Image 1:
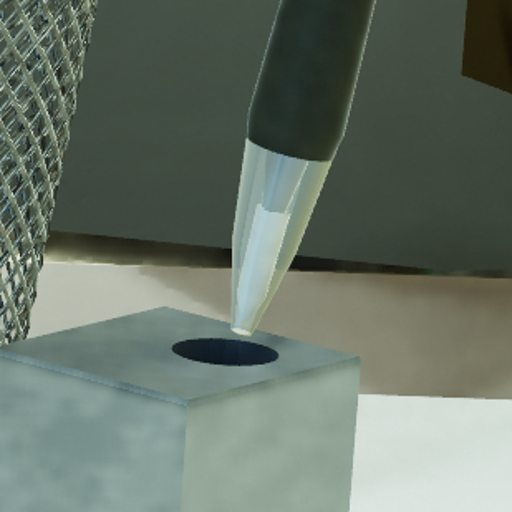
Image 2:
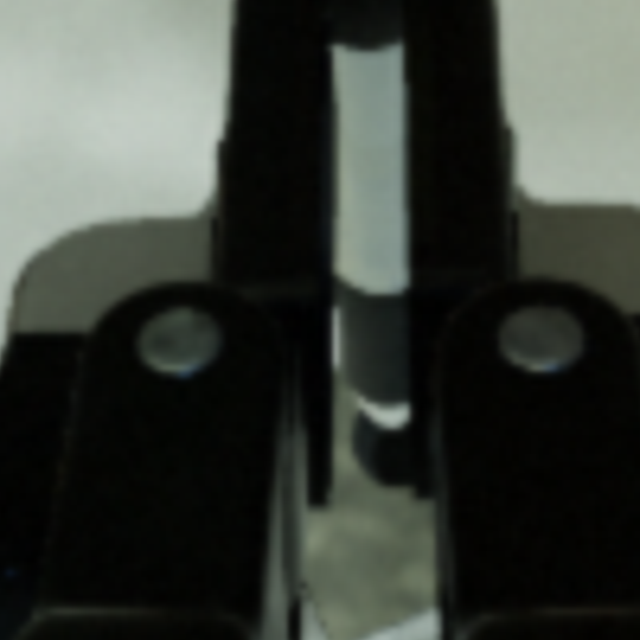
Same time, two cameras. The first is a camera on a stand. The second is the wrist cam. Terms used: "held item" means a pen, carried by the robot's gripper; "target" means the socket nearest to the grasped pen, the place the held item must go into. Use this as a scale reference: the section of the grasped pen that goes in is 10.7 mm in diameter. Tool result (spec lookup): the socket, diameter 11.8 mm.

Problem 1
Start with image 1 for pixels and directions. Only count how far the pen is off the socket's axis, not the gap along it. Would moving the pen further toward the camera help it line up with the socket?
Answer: Yes
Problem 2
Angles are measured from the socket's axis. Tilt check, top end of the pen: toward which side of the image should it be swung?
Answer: Left
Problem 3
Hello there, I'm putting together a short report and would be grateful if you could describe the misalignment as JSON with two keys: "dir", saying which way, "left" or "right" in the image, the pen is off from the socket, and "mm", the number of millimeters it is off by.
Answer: {"dir": "right", "mm": 2}
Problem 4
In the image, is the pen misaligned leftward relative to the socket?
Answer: No
